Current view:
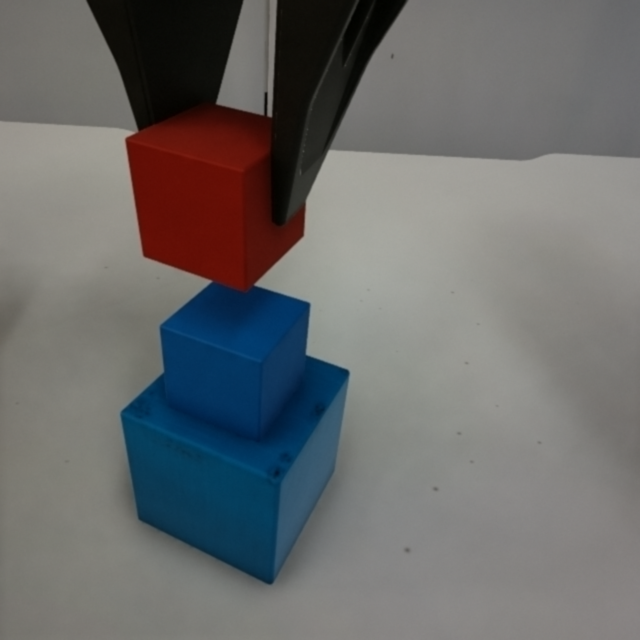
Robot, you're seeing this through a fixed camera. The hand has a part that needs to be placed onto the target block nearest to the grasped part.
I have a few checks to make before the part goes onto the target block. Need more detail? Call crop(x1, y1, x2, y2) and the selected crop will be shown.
crop(20, 30, 370, 380)
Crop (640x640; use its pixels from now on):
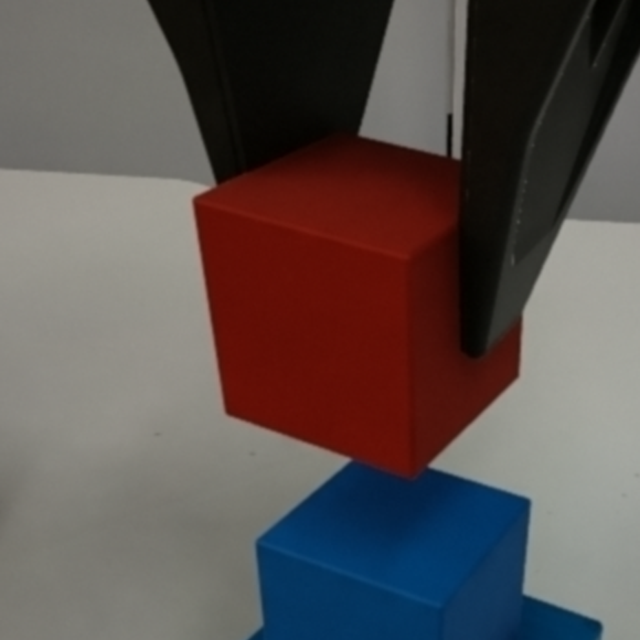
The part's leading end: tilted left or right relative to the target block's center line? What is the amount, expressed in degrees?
Right, 1 deg
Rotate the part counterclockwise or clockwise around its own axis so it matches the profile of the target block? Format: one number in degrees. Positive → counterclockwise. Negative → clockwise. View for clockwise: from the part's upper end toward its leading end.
2
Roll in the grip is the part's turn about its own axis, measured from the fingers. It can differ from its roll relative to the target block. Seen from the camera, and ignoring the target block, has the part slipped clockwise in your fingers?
Yes
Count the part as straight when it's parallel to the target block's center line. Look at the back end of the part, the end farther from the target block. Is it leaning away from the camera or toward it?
Toward it
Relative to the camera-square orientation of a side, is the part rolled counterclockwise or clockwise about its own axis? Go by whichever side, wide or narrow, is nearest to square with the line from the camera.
Clockwise
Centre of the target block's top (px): (399, 516)
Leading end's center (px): (378, 396)
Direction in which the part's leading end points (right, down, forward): [-0.07, 0.78, 0.62]
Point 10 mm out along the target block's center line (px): (399, 457)
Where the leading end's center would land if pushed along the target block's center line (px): (380, 509)
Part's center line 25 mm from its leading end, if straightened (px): (376, 211)
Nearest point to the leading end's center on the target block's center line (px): (399, 403)
